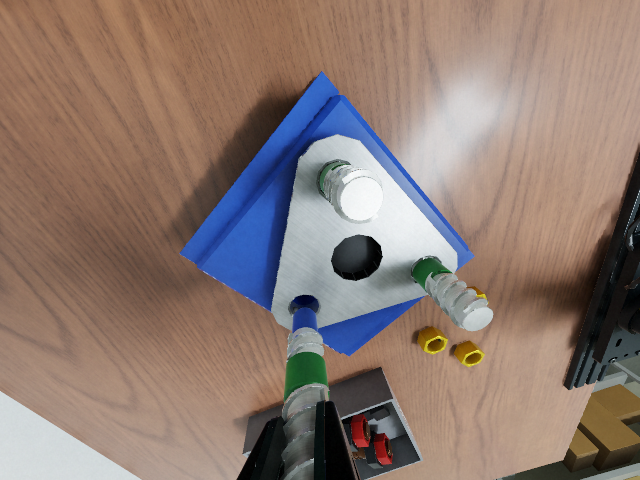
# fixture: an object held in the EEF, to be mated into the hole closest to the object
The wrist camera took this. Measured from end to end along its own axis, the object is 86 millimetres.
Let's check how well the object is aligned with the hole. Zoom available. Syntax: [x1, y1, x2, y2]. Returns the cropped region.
[250, 270, 390, 410]
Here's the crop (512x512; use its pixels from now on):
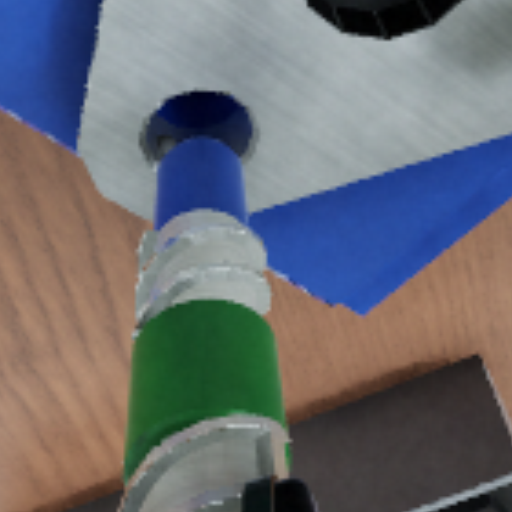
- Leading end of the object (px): (200, 165)
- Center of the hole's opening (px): (199, 138)
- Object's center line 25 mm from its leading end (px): (202, 272)
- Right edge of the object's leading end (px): (238, 162)
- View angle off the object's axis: 39°
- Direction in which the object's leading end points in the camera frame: [-0.08, -0.33, 0.94]
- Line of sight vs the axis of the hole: 41°
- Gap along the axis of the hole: 8.3 mm
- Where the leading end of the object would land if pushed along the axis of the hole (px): (198, 134)
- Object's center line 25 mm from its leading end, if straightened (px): (205, 280)
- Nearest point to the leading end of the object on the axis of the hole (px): (201, 168)
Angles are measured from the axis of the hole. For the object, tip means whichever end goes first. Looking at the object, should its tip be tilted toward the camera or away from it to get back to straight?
toward
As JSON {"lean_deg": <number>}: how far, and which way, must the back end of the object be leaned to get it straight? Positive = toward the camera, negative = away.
{"lean_deg": -4}
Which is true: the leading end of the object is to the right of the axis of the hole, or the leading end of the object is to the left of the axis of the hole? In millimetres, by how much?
Left, 0.2 mm
